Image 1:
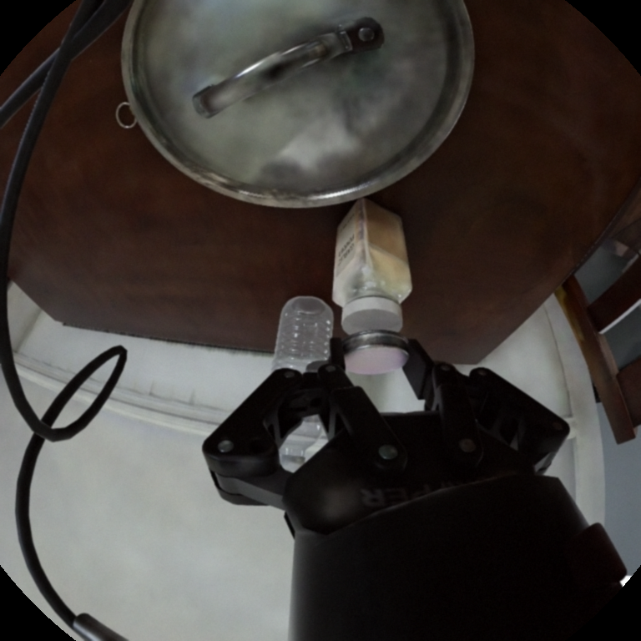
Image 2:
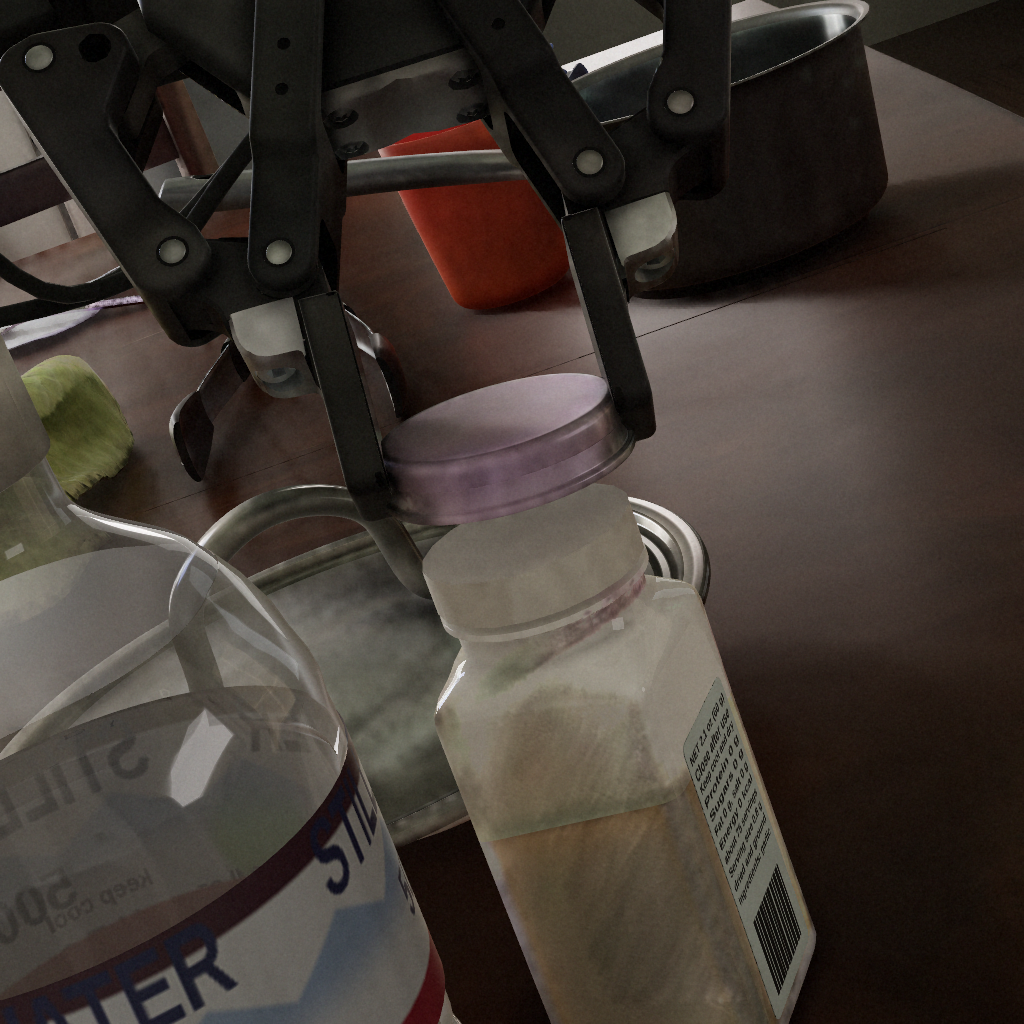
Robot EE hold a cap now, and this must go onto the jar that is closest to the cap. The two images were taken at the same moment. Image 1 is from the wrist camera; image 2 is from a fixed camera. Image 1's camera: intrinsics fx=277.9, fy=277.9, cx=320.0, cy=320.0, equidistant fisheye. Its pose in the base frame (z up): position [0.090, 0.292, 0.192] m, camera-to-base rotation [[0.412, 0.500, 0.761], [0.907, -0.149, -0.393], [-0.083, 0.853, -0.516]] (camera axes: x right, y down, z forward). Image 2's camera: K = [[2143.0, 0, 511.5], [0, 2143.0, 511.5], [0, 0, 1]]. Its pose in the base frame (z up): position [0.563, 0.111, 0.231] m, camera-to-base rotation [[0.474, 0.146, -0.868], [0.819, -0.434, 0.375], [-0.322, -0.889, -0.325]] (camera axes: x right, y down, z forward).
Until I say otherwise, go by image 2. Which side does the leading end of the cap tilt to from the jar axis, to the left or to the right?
Left
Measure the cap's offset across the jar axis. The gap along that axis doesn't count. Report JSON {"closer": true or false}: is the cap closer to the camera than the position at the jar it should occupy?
{"closer": true}
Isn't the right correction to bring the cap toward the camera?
No
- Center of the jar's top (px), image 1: x=372, y=326
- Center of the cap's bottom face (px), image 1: x=373, y=346
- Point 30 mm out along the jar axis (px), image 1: x=372, y=370
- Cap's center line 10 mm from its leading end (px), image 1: x=374, y=361
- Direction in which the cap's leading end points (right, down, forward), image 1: [0.03, -0.85, 0.52]
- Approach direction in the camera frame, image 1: [0.08, -0.85, 0.52]
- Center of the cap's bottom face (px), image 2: x=511, y=474
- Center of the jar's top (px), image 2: x=524, y=531
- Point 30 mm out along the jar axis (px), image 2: x=469, y=377
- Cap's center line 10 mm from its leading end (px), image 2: x=495, y=420
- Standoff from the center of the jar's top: 12.3 mm
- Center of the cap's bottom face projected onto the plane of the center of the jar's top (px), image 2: x=533, y=537
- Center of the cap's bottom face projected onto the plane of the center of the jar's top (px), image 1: x=373, y=329
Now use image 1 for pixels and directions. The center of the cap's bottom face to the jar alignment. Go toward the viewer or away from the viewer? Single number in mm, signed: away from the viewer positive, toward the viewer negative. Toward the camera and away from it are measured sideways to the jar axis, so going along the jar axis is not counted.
-4.3
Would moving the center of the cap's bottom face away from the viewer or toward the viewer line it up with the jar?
Toward
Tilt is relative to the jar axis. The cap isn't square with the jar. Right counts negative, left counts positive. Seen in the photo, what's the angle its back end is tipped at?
-3°
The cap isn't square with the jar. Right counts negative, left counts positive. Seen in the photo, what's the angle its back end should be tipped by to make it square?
3°
